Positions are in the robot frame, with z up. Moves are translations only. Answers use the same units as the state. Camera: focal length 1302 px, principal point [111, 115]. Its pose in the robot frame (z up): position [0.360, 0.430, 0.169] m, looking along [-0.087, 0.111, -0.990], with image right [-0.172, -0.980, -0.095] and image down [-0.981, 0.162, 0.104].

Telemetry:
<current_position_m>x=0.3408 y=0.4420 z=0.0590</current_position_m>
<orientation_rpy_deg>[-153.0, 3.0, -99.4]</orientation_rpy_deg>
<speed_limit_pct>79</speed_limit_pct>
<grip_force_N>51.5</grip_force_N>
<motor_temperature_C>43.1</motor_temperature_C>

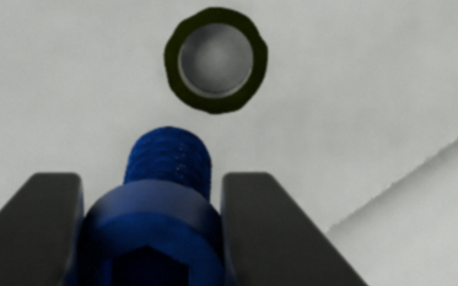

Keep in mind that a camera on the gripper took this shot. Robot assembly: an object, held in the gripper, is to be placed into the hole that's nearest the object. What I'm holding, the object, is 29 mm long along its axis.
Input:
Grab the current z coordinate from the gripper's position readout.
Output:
0.0590 m
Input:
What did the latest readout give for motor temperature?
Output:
43.1 C
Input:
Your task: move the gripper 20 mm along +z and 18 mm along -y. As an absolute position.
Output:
x=0.3408 y=0.4240 z=0.0790
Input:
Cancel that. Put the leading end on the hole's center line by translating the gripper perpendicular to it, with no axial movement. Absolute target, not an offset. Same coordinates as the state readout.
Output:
x=0.3485 y=0.4366 z=0.0590
